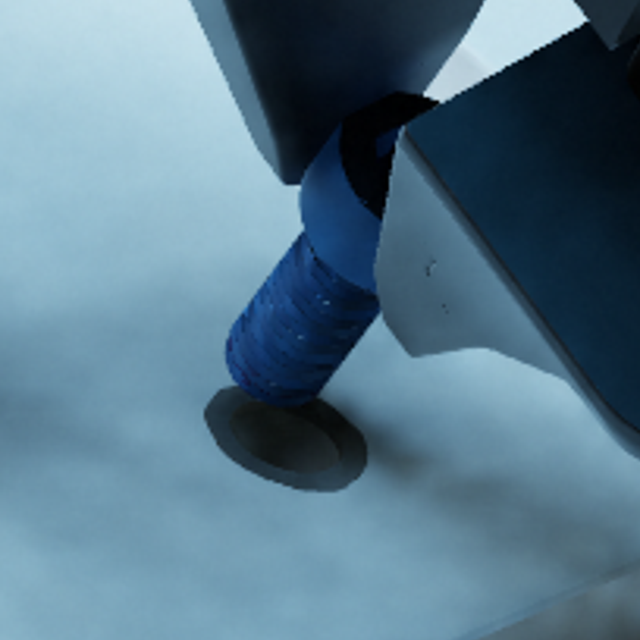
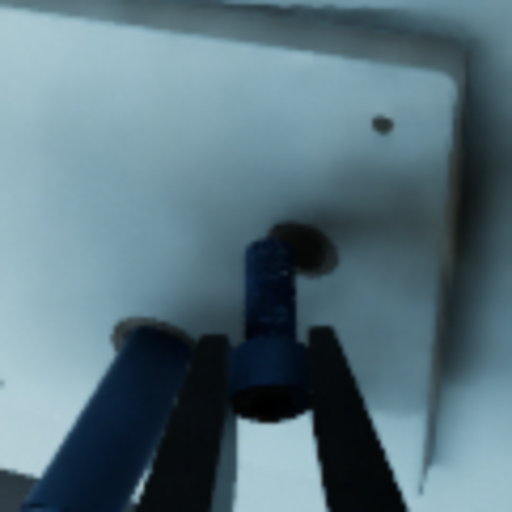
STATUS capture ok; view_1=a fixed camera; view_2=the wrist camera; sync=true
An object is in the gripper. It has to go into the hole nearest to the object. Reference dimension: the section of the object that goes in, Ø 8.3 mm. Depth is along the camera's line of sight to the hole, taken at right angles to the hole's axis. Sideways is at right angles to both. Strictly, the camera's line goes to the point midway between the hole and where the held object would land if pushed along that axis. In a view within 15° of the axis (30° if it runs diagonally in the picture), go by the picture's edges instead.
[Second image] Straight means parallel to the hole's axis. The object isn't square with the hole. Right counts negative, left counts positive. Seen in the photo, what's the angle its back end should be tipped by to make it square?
21.6°

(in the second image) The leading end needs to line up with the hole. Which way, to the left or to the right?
right

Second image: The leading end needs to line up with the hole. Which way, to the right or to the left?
right

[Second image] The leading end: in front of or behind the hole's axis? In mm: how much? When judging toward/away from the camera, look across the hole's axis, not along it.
in front, 0.2 mm

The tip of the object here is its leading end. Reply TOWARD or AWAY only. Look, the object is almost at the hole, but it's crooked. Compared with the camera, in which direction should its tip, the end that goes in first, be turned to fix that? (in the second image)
AWAY

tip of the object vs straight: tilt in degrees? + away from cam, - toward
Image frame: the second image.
-2.7°

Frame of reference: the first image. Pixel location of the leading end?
(275, 360)

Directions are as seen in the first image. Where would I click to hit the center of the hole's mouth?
(286, 436)

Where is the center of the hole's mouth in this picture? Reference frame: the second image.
(301, 250)

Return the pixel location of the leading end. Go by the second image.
(269, 250)

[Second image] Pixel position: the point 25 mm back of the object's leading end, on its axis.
(270, 385)

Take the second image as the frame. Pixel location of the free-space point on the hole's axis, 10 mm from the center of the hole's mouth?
(282, 292)

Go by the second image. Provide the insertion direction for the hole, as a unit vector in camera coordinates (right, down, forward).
[0.24, -0.63, 0.74]

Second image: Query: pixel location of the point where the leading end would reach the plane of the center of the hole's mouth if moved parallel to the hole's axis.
(276, 237)

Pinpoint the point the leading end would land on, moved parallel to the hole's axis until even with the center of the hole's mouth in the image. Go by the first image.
(262, 395)

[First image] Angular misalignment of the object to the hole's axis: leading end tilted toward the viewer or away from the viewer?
away

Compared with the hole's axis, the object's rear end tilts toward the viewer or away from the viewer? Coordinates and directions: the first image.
toward
